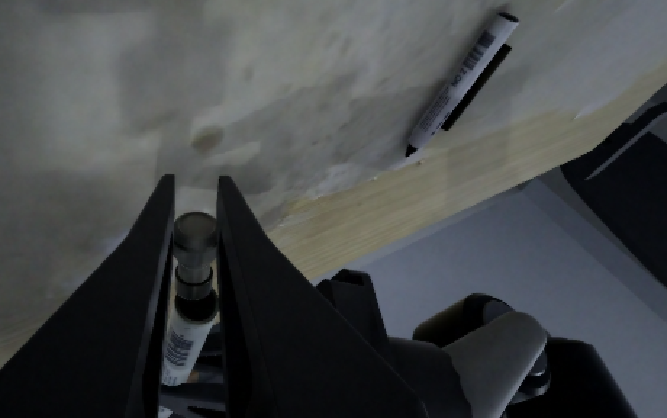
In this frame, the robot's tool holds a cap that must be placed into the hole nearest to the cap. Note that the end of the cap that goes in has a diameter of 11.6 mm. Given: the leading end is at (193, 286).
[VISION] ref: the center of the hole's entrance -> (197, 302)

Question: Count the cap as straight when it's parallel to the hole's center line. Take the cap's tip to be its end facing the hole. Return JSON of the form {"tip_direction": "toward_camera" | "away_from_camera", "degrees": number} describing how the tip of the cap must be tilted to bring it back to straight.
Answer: {"tip_direction": "away_from_camera", "degrees": 13}
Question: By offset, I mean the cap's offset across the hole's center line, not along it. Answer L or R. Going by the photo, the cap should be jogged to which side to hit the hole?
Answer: R
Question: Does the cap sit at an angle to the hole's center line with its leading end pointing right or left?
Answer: right
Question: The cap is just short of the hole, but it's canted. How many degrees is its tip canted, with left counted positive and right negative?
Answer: -11°
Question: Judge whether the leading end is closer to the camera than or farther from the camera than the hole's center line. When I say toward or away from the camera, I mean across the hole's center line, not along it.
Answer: farther
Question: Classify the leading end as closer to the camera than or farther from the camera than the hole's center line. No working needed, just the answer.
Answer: farther
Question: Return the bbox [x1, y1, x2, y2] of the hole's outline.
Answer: [178, 284, 216, 320]
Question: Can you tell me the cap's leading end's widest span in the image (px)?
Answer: 38 px
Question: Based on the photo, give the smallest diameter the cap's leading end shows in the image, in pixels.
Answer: 29 px
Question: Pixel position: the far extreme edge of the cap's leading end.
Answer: (198, 273)
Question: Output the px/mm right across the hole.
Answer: 3.2
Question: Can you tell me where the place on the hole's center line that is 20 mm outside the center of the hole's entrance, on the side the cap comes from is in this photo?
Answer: (209, 270)
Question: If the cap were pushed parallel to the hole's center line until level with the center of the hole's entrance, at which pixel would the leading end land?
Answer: (190, 295)
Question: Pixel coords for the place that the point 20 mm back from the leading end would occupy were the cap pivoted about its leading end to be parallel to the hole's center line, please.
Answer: (204, 252)
